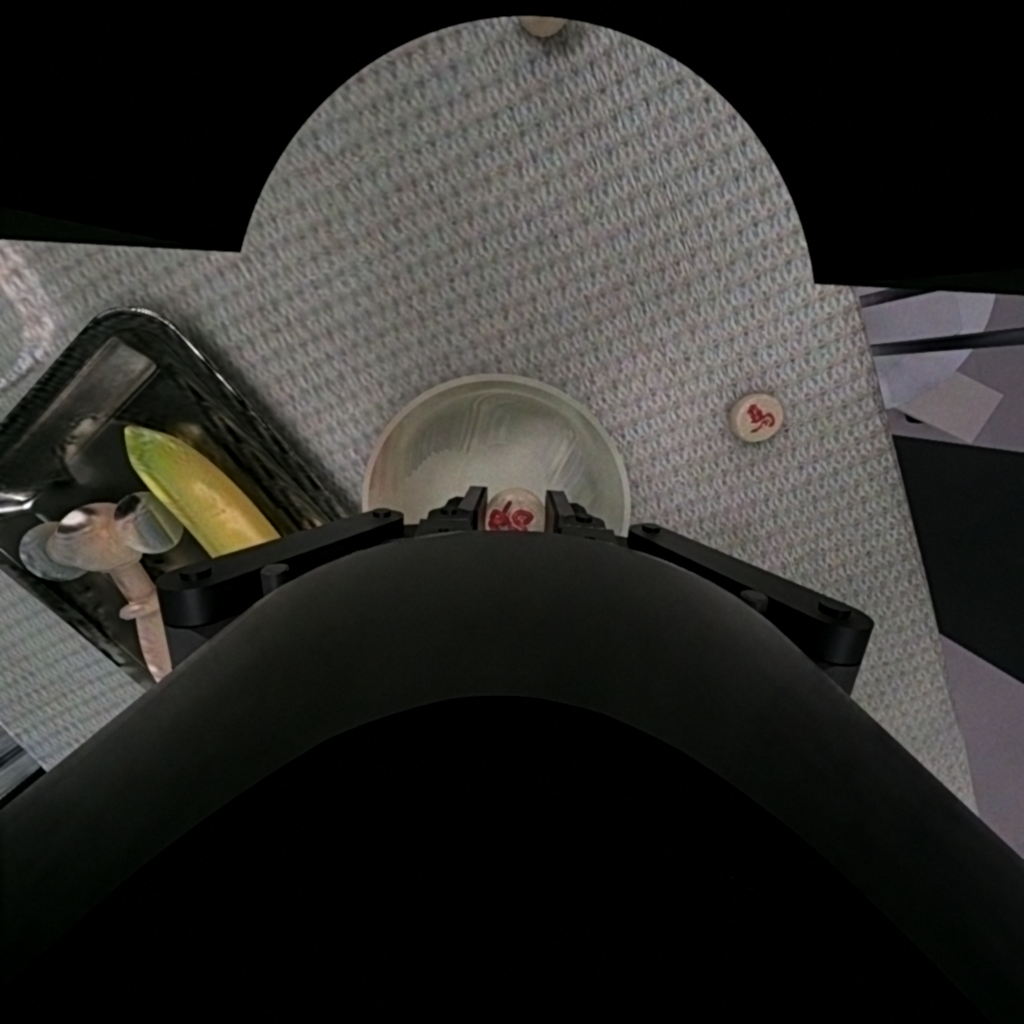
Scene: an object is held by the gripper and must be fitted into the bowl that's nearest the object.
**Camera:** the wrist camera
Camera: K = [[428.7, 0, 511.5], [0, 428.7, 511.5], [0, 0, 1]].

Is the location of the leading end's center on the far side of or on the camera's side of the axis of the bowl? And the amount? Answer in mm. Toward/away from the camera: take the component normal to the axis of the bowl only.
camera's side, 6.3 mm
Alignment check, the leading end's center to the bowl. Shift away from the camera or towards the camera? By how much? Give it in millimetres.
away, 6.3 mm
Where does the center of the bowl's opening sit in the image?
(495, 514)
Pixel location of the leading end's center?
(515, 514)
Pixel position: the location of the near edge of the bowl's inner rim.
(514, 382)
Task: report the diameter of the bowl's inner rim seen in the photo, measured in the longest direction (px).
255 px
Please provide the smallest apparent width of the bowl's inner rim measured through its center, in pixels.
243 px
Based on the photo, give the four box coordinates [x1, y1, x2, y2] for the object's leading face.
[486, 486, 544, 540]
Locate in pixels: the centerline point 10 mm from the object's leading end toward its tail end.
(515, 523)
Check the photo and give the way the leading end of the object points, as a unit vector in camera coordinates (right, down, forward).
[0.02, -0.35, 0.94]
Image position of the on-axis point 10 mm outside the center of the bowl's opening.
(493, 521)
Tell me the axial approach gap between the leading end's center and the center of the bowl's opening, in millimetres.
15.7 mm
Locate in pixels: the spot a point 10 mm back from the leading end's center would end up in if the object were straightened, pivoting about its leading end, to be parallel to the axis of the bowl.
(514, 521)
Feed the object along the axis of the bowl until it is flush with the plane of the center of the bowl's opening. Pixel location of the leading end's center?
(516, 503)
